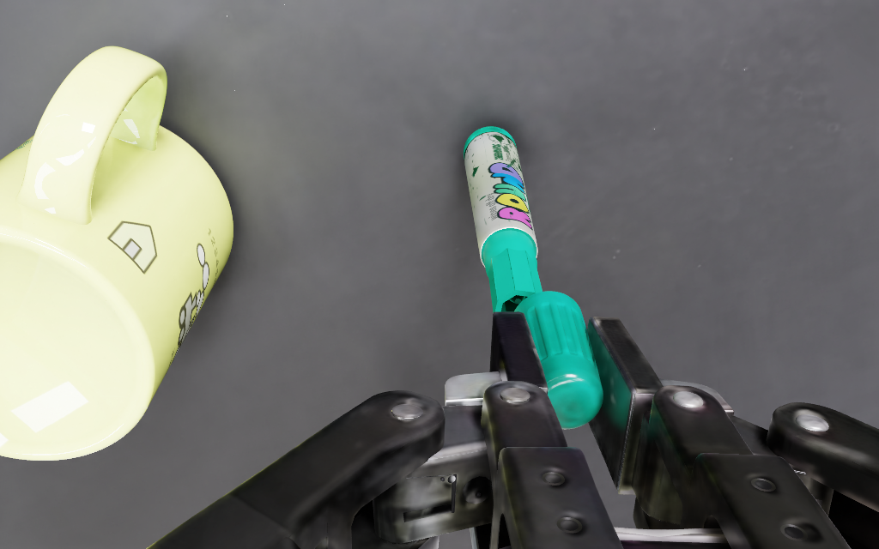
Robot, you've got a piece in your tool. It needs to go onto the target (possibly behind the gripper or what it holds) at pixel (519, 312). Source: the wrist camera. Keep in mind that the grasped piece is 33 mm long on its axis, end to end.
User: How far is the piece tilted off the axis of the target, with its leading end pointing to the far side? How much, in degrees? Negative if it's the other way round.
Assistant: 3
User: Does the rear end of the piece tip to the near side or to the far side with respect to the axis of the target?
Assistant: Near side
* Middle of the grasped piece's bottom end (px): (546, 322)
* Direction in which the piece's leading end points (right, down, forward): [0.00, -0.45, 0.89]
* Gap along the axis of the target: 4.6 mm
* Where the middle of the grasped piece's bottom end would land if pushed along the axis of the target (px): (543, 312)
